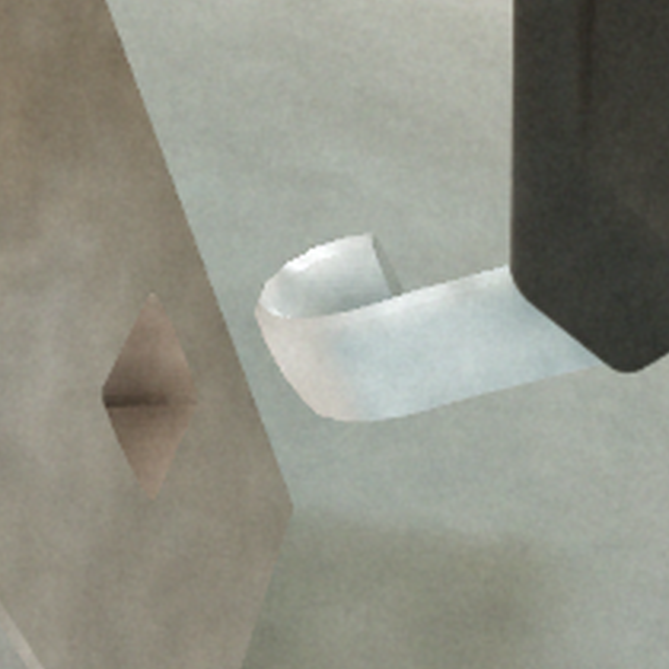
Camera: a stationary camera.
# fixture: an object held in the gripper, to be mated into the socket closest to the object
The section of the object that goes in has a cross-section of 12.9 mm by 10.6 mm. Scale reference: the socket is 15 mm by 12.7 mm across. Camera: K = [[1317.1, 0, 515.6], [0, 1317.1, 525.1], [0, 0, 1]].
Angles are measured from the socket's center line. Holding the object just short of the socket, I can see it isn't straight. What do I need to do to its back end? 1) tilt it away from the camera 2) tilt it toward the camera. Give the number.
1

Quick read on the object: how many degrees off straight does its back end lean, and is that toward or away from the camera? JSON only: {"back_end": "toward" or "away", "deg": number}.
{"back_end": "toward", "deg": 2.5}

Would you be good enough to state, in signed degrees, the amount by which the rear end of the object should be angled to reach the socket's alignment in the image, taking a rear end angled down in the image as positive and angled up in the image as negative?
+10.8°

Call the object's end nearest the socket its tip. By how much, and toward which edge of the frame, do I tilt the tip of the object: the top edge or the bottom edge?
10.8° toward the top edge

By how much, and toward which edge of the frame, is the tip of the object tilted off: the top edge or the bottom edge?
10.8° toward the bottom edge

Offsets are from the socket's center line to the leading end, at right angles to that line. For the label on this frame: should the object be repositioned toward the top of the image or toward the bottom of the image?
Bottom

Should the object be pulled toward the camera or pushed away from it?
pushed

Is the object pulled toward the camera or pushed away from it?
pulled
